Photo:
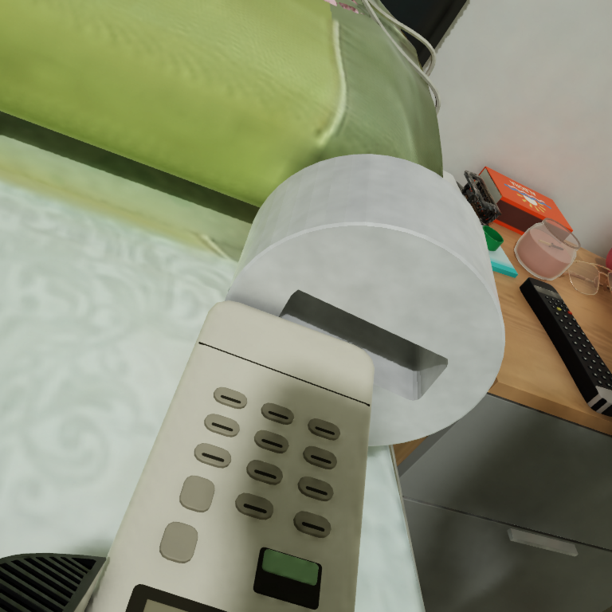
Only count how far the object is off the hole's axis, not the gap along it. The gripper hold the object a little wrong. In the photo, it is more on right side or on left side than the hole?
Left side

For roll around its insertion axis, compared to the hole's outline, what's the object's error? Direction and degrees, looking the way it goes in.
Counterclockwise 6°

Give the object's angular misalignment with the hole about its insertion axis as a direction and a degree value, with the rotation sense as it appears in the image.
anticlockwise 6 deg

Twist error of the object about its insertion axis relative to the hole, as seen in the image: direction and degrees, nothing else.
counterclockwise 6°
